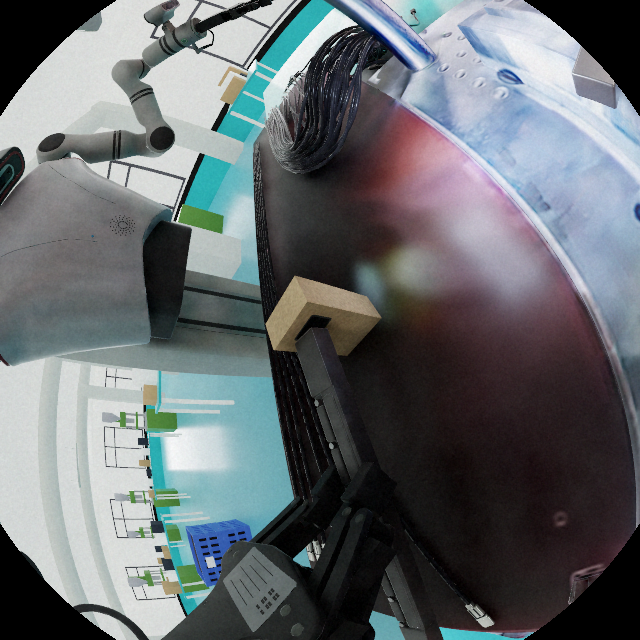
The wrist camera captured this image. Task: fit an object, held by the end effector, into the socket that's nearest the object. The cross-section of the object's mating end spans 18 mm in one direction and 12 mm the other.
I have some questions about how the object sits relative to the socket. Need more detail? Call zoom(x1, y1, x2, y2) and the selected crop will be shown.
zoom(210, 250, 390, 430)
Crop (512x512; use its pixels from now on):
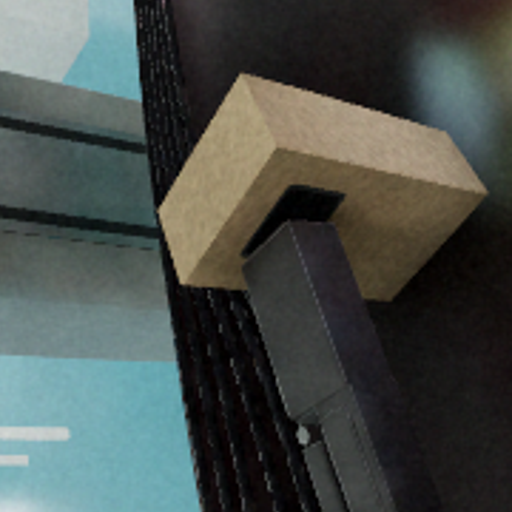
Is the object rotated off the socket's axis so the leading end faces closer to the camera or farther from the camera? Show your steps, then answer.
If it were straight, the object would be seen about 55° from end-on
It's seen about 66° from end-on
Its rear end leans 66 - 55 = 11° farther from the camera, so its leading end points closer to the camera
Final answer: Closer
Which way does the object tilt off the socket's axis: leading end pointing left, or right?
Right
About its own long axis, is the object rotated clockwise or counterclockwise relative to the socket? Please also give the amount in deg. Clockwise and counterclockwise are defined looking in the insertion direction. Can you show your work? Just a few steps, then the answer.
Across its leading end, its midline runs from [260, 242] to [309, 243]
Matched to the socket, that would run from [261, 242] to [309, 244]
So it's rolled about 2° counterclockwise
Final answer: Counterclockwise, 2 degrees
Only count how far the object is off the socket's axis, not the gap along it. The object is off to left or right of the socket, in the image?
Left
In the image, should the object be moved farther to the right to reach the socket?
Yes
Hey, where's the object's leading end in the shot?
[285, 243]
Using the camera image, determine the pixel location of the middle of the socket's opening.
[292, 225]
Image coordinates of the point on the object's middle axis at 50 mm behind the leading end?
[373, 491]
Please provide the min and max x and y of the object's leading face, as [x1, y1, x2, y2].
[237, 217, 336, 265]
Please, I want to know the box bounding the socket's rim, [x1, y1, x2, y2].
[243, 187, 342, 259]
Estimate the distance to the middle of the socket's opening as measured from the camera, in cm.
14.6 cm
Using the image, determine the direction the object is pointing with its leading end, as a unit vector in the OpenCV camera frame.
[-0.31, -0.84, 0.45]
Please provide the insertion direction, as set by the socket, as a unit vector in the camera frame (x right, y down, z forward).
[-0.35, -0.71, 0.61]
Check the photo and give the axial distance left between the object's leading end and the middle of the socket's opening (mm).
3.3 mm
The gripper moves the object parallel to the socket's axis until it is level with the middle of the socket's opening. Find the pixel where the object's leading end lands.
[280, 230]
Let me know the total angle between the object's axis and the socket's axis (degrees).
12 degrees
